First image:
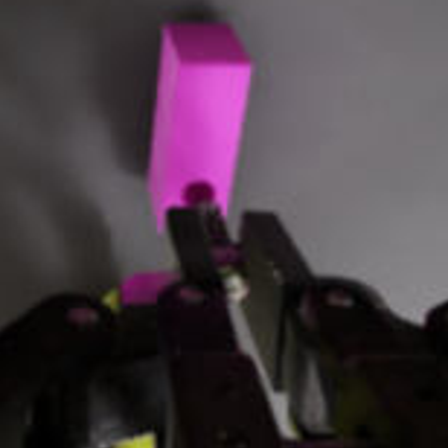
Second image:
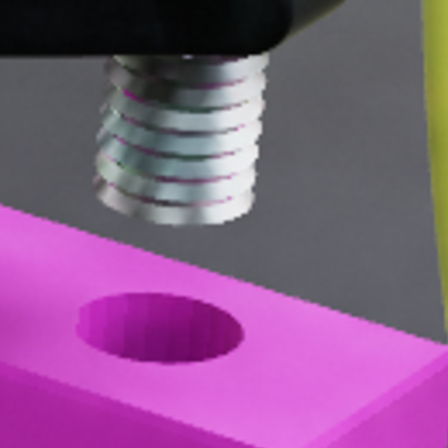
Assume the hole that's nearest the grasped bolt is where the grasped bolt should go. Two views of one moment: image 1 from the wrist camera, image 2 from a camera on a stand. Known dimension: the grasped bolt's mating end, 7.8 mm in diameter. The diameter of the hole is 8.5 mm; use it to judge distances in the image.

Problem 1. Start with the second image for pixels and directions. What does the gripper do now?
It's lined up and straight, so push it straight in.
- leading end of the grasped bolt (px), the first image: (204, 213)
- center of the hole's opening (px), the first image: (198, 194)
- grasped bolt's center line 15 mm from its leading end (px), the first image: (216, 255)
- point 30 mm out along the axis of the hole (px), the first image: (225, 278)
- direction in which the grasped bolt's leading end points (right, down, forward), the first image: [-0.04, -0.53, 0.85]
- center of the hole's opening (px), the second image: (157, 327)
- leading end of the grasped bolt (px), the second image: (173, 191)
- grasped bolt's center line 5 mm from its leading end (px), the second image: (182, 97)
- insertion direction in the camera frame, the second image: [-0.11, 0.95, 0.29]
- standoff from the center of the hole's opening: 7.3 mm
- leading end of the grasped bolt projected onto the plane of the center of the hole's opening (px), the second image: (160, 327)
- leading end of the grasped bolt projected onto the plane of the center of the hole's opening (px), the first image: (199, 195)
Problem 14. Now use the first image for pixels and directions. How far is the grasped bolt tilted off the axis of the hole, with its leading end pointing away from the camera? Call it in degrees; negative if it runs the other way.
-1
